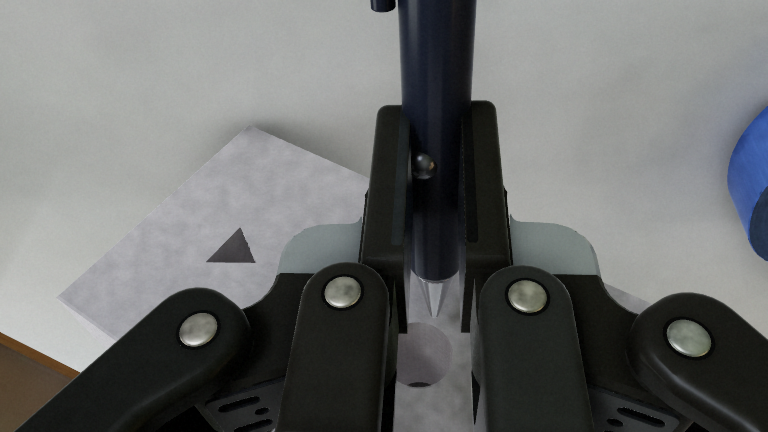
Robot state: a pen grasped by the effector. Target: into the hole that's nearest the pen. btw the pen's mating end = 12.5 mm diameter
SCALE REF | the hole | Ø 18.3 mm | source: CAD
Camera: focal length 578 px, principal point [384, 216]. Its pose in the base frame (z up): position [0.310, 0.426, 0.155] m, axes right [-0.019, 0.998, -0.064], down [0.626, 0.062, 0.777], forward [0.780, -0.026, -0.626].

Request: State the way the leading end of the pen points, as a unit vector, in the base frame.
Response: [0.99, 0.08, 0.13]
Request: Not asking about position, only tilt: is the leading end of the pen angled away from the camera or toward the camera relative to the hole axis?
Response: toward
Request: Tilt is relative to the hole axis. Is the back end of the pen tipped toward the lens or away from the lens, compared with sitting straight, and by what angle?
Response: Away from the lens, 7.6°
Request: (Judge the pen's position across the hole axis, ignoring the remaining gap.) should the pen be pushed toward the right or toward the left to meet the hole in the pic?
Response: toward the left
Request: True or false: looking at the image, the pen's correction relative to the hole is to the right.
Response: False
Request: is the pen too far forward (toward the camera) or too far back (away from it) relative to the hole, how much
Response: too far back, 6.6 mm
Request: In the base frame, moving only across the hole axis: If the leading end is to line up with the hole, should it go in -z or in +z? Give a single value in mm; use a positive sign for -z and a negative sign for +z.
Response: -6.7
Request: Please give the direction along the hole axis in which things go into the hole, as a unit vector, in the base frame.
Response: [1.00, 0.08, 0.00]
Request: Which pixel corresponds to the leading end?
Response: [434, 315]
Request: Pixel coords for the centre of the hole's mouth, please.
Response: [417, 353]
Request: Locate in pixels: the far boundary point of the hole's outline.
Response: [417, 322]
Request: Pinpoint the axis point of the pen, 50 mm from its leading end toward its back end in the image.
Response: [435, 160]
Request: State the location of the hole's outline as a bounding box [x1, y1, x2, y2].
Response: [382, 322, 452, 387]
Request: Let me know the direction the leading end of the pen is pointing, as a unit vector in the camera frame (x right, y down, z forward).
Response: [0.06, 0.73, 0.69]
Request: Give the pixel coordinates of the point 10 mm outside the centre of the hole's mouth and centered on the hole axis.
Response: [416, 335]
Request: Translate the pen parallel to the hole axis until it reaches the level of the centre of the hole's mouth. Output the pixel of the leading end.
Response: [434, 330]
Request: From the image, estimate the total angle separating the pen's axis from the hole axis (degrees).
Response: 7.6 degrees
